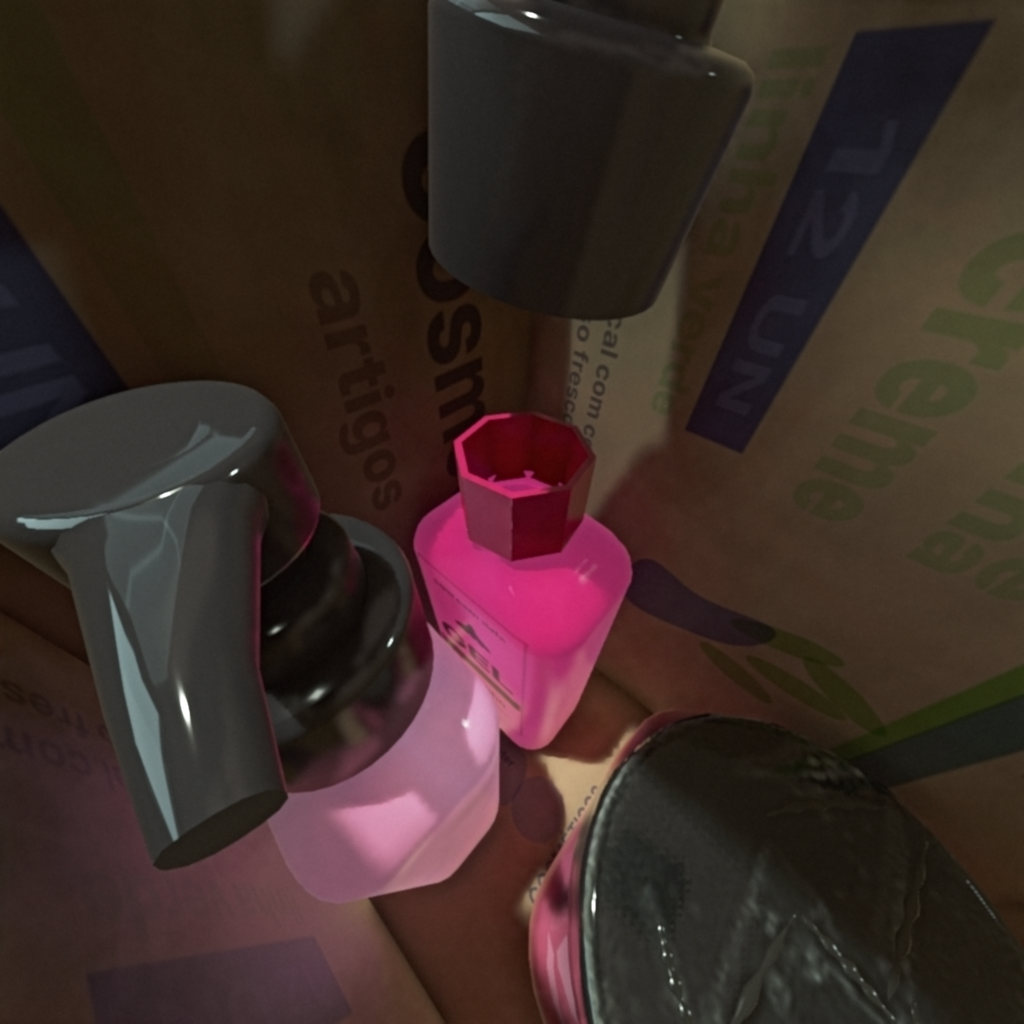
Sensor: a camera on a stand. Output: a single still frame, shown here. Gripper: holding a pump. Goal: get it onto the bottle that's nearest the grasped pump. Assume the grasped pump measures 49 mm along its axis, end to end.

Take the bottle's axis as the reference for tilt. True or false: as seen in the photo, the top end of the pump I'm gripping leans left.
False

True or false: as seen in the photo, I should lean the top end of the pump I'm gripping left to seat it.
True

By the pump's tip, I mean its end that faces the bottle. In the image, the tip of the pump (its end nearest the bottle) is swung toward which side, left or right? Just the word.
left

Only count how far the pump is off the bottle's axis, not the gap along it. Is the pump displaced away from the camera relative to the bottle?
Yes

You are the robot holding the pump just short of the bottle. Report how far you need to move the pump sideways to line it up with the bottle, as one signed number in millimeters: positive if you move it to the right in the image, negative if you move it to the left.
-2.3 mm

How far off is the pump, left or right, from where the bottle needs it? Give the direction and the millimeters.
2.3 mm right

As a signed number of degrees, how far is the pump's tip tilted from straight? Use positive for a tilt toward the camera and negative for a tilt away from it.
-7°
